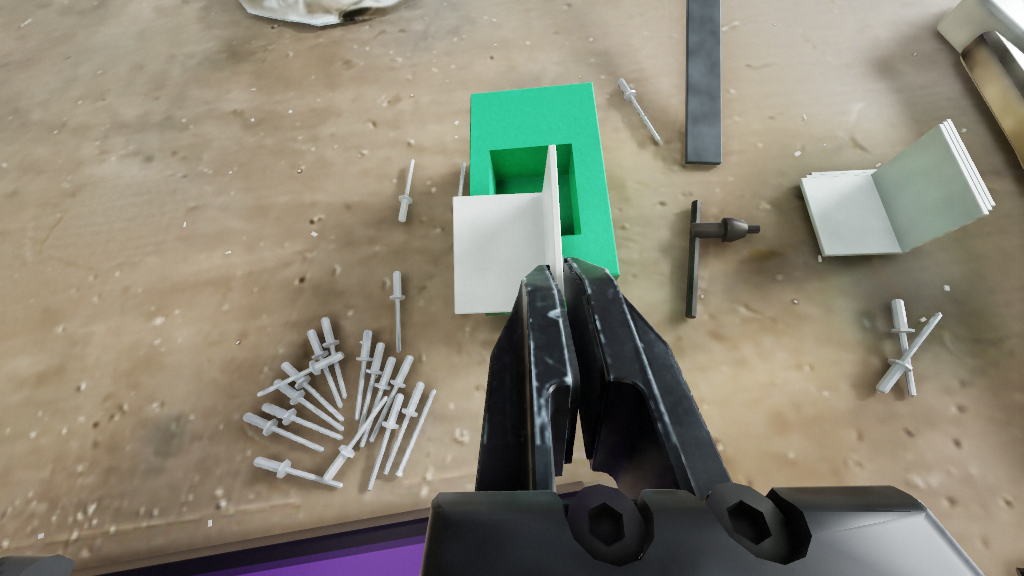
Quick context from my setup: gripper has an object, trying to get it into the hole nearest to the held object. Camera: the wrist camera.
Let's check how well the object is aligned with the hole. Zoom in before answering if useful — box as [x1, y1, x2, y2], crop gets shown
[310, 80, 710, 480]
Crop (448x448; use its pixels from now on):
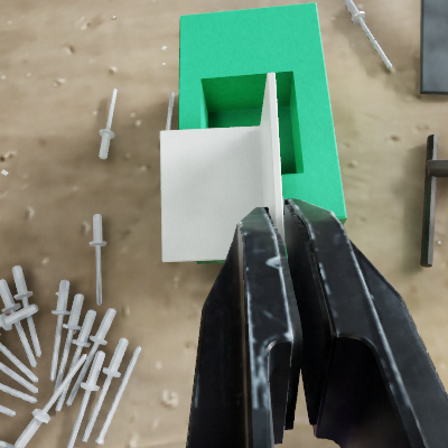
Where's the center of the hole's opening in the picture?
[249, 123]
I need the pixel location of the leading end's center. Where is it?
[215, 193]
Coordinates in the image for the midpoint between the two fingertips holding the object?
[273, 207]
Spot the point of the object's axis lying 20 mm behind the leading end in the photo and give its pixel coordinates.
[211, 176]
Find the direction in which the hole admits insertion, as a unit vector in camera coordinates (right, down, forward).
[0.09, 0.34, 0.94]
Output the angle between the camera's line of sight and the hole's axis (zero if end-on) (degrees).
35
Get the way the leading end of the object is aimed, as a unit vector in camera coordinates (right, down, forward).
[0.03, 0.13, 0.99]
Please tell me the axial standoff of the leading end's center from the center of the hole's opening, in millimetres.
7.1
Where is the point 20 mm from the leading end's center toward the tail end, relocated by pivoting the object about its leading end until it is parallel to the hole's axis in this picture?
[207, 161]
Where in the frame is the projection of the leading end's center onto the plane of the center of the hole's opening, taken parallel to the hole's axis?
[217, 202]
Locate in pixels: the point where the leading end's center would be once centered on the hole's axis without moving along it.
[248, 110]
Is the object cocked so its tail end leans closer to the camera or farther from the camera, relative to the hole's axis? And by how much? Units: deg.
12 deg closer
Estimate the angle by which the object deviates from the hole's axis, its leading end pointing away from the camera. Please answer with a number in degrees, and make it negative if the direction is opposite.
12
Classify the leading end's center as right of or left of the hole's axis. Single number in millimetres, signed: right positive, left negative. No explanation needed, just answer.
-14.5
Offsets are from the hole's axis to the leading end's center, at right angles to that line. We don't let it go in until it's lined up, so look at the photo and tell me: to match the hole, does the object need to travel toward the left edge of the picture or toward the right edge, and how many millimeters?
Toward the right edge, 14.5 mm
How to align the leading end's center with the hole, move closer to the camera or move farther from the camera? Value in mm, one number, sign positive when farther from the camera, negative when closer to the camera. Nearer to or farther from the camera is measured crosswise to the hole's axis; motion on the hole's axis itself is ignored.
29.2
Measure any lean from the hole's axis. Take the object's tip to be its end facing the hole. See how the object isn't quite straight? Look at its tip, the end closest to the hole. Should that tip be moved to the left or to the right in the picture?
Right
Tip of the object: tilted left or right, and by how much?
Left by 2°
